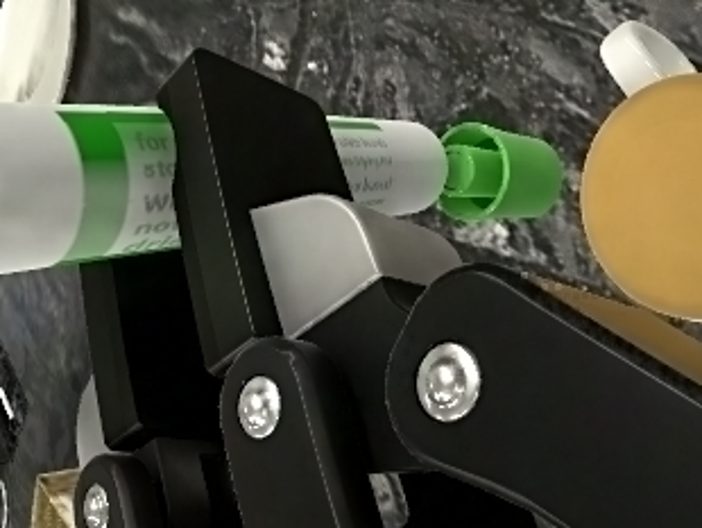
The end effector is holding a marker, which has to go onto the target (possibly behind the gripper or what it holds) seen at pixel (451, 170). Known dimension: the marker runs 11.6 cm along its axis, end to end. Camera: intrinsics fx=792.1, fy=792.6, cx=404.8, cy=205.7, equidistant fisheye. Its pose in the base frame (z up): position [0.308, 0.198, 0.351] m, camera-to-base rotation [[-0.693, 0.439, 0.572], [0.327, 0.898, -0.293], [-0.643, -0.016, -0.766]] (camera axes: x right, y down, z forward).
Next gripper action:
Tilt the marker's tail end 3.4° up in the image and 12.0° farther from the camera, pivoting on its leading end. Move the marker 7 mm closer to the camera. Then guide it straight on.
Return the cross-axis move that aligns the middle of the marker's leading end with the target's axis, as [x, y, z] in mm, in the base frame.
[-6.0, 3.5, 0.0]
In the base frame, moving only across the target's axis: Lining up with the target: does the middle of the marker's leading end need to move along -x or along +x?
-x
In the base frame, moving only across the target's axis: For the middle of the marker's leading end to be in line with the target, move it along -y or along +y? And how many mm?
+y, 3 mm
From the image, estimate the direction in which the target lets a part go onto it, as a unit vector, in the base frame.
[0.00, 0.00, -1.00]
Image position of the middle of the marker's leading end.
(407, 167)
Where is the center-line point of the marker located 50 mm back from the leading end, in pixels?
(228, 175)
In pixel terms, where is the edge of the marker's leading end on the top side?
(410, 121)
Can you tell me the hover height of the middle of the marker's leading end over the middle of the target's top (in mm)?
4 mm
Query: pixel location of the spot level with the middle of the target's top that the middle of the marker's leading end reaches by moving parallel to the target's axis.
(422, 168)
